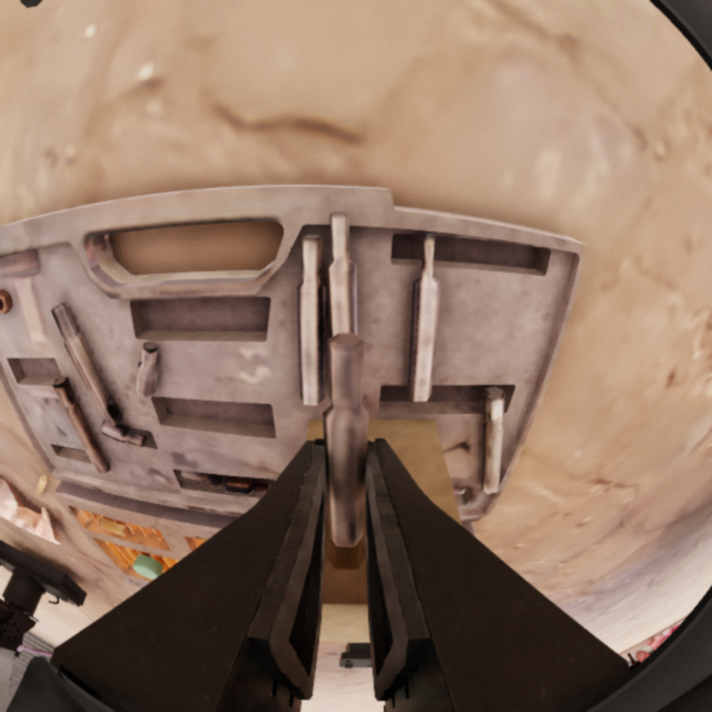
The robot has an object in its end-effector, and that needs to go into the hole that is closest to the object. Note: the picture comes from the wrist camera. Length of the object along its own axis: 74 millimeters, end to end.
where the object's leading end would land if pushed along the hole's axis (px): (345, 544)
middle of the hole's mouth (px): (346, 552)

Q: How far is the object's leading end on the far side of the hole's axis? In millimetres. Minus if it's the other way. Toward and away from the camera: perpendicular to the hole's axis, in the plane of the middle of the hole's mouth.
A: 3.4

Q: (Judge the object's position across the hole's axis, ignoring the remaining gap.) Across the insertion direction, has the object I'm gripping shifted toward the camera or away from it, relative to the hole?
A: It has shifted away from the camera.
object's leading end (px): (345, 536)

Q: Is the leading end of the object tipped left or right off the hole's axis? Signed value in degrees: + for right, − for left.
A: 0

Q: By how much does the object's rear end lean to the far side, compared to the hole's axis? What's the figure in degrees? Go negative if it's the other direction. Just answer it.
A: 2
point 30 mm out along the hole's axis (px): (346, 503)
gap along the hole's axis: 5.8 mm
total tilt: 2°
